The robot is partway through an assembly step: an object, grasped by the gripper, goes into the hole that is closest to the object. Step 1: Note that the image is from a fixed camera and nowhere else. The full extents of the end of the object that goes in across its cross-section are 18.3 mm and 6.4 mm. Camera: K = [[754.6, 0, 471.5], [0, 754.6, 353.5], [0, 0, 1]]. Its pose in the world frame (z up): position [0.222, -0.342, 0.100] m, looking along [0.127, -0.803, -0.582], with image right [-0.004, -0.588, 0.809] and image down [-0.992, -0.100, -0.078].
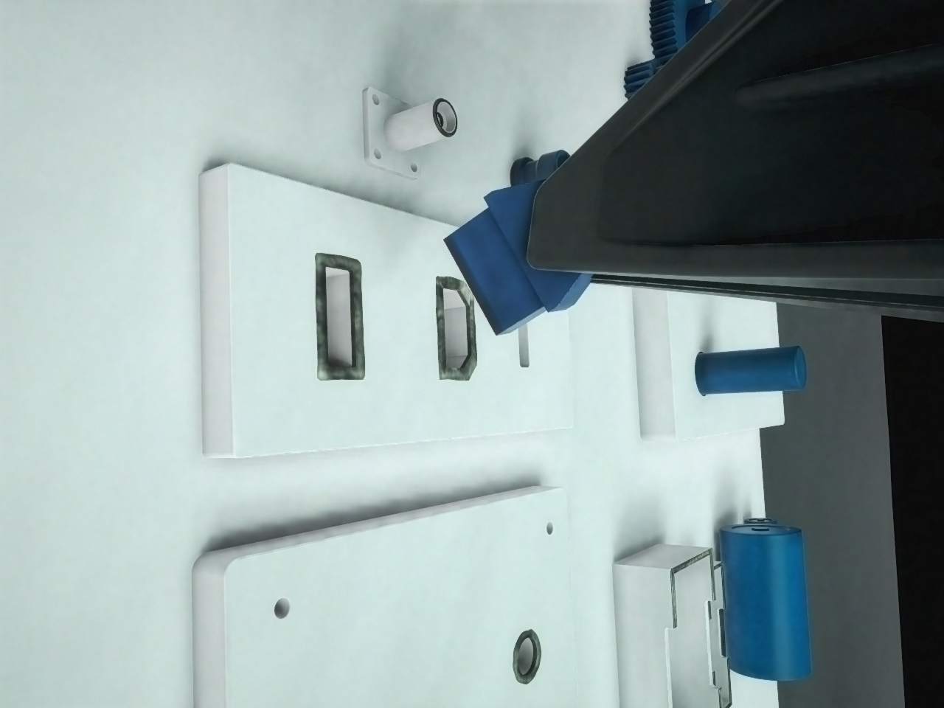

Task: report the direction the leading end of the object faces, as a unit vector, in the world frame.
[-0.42, 0.08, -0.90]

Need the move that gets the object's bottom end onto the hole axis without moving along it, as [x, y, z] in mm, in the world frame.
[-1.5, -0.6, 0.0]

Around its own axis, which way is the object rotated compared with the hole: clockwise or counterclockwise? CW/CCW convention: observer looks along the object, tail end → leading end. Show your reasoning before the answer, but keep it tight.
Across its leading end, its midline runs from (451, 240) to (503, 334)
Matched to the hole, that would run from (456, 241) to (498, 334)
So it's rolled about 11° counterclockwise
Answer: counterclockwise

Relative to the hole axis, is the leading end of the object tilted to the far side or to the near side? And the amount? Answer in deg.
near side, 11 degrees

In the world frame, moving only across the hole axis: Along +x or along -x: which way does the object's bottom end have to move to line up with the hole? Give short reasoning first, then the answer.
Move toward the bottom of the picture ≈ 1.6 mm, along [-0.97, -0.25, 0.00]
Move to the far side ≈ 0.2 mm, along [0.25, -0.97, 0.00]
x: 1.6 × -0.97 + 0.2 × 0.25 = -1.5 mm
Answer: -x

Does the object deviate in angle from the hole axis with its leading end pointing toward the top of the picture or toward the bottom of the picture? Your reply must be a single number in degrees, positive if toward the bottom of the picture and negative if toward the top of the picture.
+23

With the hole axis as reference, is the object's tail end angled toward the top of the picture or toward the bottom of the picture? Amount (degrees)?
up, 23 degrees

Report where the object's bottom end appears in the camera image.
(477, 286)

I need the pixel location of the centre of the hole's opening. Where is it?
(341, 317)

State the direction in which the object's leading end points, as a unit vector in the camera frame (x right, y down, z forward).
[-0.78, 0.48, 0.41]

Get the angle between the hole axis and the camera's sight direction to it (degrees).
45 degrees

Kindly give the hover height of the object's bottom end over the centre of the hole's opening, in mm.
32.6 mm

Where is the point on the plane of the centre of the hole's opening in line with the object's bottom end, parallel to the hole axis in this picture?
(339, 308)

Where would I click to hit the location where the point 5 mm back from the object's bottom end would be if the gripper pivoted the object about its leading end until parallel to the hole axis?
(502, 282)
